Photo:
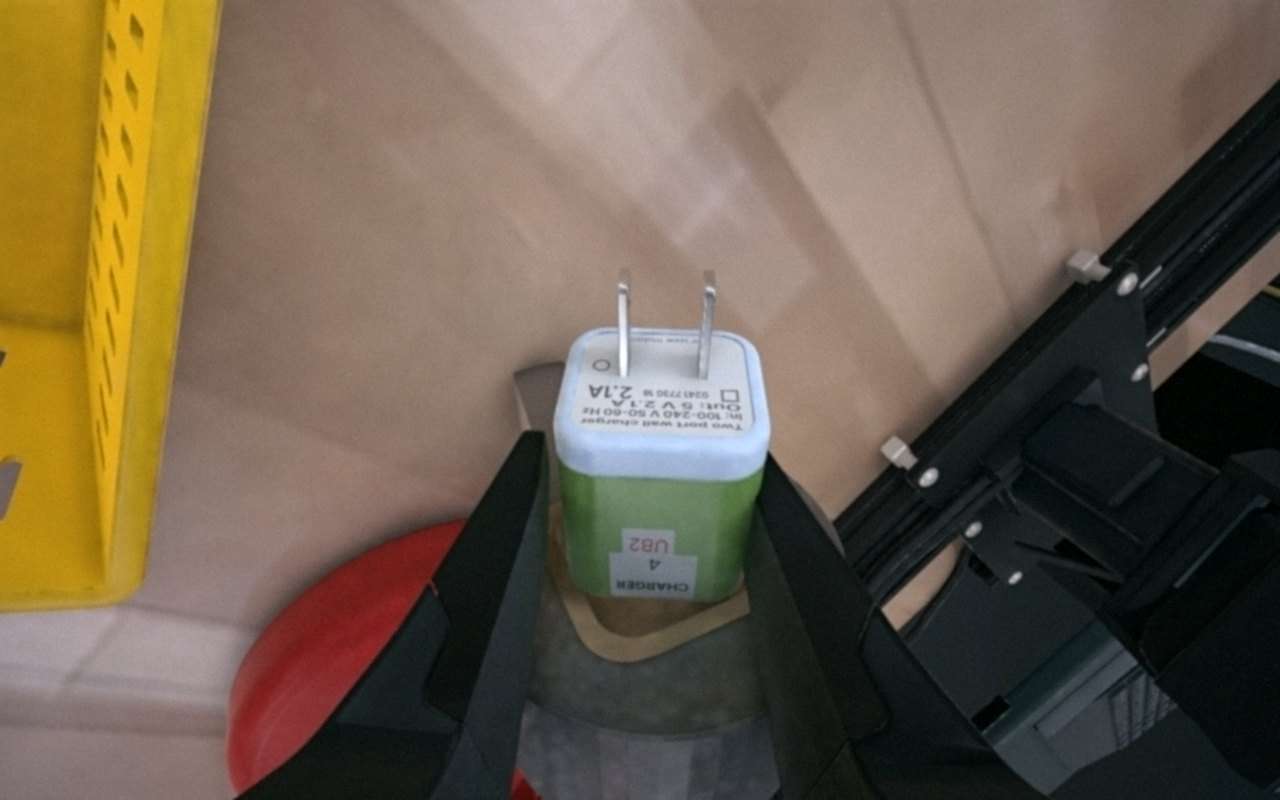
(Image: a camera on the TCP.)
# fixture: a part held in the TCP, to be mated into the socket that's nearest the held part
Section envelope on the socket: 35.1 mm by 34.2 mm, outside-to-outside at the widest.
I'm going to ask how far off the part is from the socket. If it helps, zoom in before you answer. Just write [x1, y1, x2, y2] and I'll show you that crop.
[380, 170, 990, 780]
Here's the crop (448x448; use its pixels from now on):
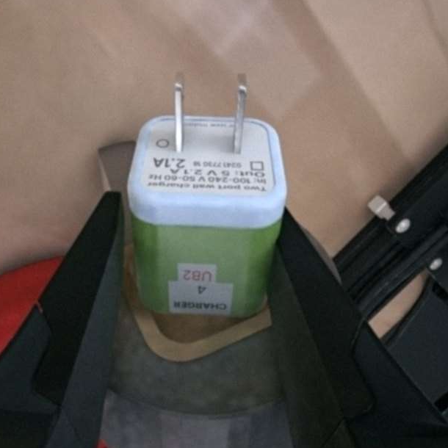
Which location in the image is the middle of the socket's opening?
(202, 276)
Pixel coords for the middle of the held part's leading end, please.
(203, 268)
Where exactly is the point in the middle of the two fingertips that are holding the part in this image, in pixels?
(205, 218)
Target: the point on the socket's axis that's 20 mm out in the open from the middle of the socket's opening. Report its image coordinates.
(204, 224)
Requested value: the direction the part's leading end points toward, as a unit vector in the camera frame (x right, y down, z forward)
[-0.01, 0.78, 0.63]
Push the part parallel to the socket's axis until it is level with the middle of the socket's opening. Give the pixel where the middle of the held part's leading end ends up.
(203, 276)
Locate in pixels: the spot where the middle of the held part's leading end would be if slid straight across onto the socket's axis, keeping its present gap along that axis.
(203, 268)
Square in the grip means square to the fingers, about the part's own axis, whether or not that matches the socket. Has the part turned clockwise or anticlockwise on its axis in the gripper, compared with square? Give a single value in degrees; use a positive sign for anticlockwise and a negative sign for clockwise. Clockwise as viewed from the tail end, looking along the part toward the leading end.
-1
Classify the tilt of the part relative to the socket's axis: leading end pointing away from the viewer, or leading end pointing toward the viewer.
away
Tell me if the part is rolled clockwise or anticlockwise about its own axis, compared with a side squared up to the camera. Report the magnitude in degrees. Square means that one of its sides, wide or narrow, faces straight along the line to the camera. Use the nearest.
0°
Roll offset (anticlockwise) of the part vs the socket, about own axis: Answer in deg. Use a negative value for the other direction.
-29
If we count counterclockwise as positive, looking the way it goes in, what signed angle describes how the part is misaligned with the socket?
-29°
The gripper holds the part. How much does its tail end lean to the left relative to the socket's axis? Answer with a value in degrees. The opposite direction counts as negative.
-1
